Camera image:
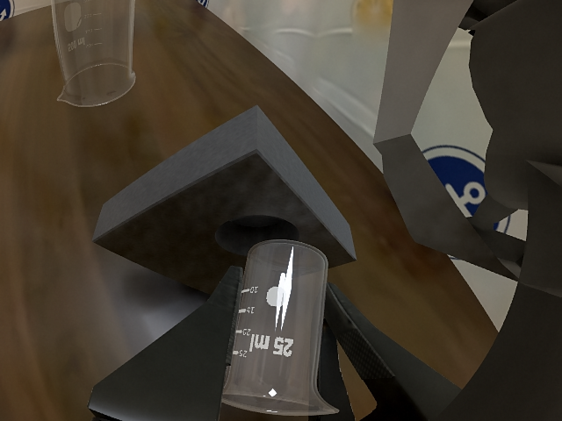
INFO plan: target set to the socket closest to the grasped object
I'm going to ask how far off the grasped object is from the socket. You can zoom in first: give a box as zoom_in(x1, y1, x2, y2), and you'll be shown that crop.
zoom_in(150, 101, 470, 421)
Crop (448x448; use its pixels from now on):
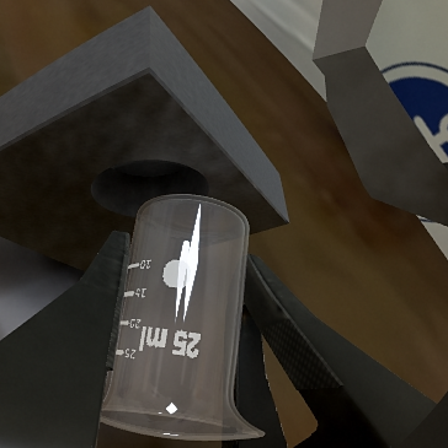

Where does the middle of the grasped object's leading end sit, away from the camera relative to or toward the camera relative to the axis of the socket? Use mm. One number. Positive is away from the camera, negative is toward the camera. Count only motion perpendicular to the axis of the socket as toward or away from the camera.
4.6

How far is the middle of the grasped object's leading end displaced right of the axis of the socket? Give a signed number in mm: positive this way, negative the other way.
12.3

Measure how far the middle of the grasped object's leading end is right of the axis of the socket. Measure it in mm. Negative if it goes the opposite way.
12.3

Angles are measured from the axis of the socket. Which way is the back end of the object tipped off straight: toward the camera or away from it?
The back end is tipped away from the camera.

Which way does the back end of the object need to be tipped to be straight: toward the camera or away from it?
The back end needs to be tipped toward the camera.
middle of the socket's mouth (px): (150, 192)
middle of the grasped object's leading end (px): (194, 214)
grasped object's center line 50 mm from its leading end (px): (169, 390)
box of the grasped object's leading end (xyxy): [141, 190, 247, 232]
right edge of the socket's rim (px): (209, 189)
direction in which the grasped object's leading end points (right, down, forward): [0.13, -0.85, 0.51]
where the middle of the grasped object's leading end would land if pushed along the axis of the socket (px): (192, 198)
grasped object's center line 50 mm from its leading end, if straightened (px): (207, 392)
